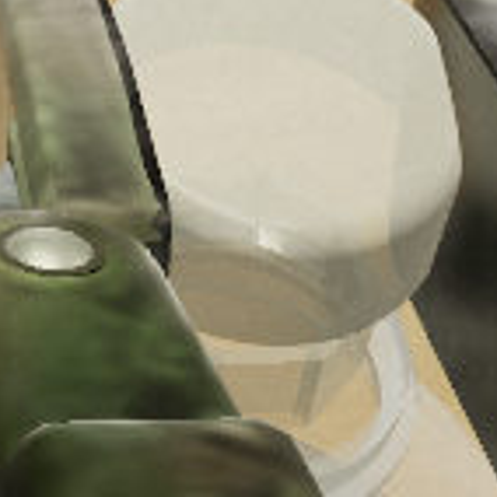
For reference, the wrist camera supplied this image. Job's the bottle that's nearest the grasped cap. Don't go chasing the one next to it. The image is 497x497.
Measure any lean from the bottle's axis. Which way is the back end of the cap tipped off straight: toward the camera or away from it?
The back end is tipped toward the camera.
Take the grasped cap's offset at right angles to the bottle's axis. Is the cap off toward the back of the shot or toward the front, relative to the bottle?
Toward the front
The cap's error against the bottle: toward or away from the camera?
Toward
